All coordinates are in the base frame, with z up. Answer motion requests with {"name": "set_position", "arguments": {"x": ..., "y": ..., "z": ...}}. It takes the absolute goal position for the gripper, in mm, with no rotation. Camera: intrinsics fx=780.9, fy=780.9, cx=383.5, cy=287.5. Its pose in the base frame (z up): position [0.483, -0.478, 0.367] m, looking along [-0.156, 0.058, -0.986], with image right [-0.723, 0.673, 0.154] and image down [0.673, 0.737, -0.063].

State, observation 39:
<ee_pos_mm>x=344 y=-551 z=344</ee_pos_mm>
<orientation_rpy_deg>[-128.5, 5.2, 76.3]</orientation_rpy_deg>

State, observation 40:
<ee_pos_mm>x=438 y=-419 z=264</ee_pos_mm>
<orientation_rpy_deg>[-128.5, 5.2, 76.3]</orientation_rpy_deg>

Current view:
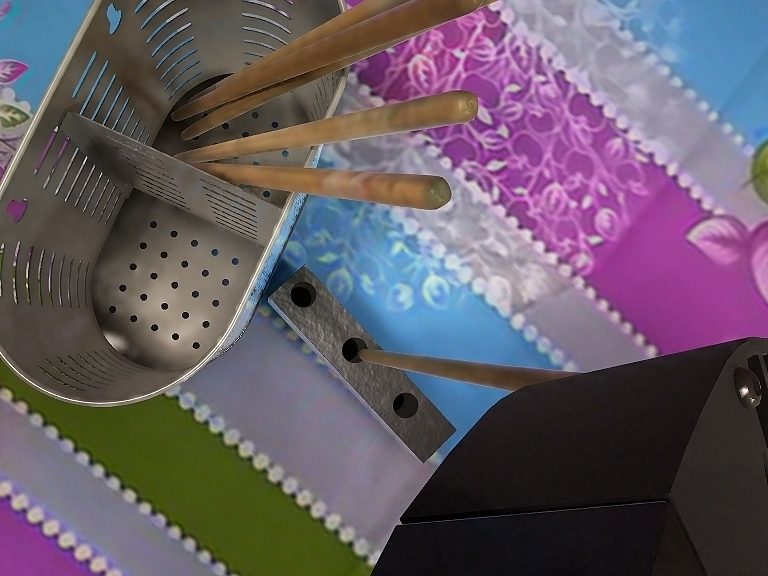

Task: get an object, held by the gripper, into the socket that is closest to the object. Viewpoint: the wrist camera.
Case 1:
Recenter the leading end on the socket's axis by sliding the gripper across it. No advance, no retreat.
{"name": "set_position", "arguments": {"x": 439, "y": -422, "z": 264}}
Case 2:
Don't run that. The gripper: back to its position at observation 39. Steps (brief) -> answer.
Now at x=438 y=-419 z=264
Move by x=-94 y=-132 z=80
x: 438 - 94 = 344
y: -419 - 132 = -551
z: 264 + 80 = 344
Answer: {"name": "set_position", "arguments": {"x": 344, "y": -551, "z": 344}}
